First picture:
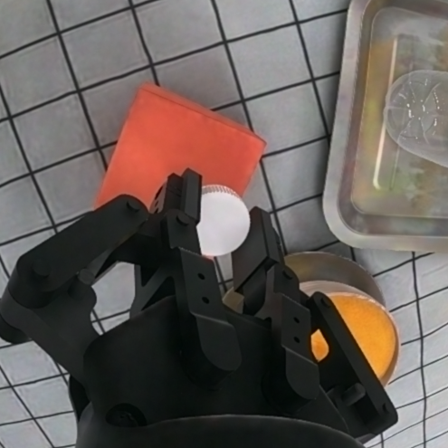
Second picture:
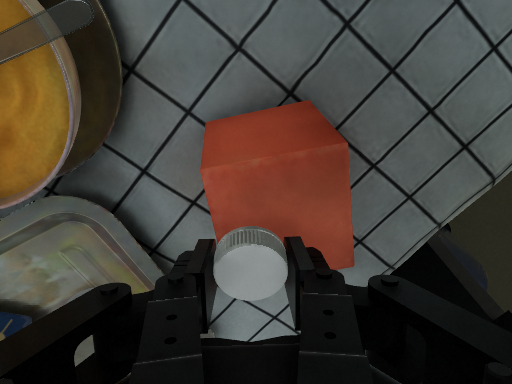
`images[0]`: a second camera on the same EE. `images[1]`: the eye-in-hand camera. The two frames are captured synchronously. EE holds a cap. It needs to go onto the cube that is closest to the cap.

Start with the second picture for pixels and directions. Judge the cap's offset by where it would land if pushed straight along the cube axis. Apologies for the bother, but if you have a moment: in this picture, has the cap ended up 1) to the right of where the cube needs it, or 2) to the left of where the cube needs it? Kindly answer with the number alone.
2
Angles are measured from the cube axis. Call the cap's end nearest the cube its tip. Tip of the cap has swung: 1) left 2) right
2
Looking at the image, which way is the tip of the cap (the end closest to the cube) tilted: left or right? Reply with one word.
right
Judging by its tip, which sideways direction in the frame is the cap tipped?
Right
